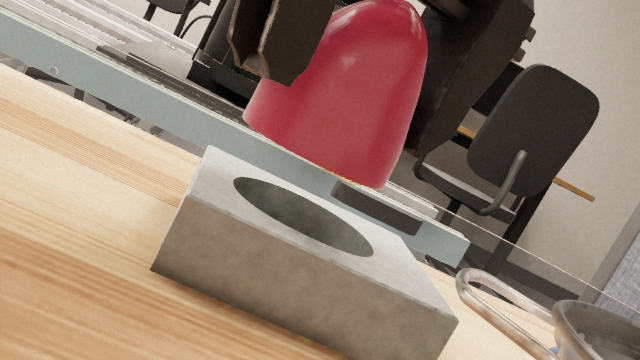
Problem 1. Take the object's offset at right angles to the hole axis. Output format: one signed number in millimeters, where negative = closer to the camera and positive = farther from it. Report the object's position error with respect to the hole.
-2.1
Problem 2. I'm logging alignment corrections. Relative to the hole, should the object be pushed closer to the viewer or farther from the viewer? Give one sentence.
It should be pushed farther from the viewer.
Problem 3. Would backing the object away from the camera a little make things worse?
No
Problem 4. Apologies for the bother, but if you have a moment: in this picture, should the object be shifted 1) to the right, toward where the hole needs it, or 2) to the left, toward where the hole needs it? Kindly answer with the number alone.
1
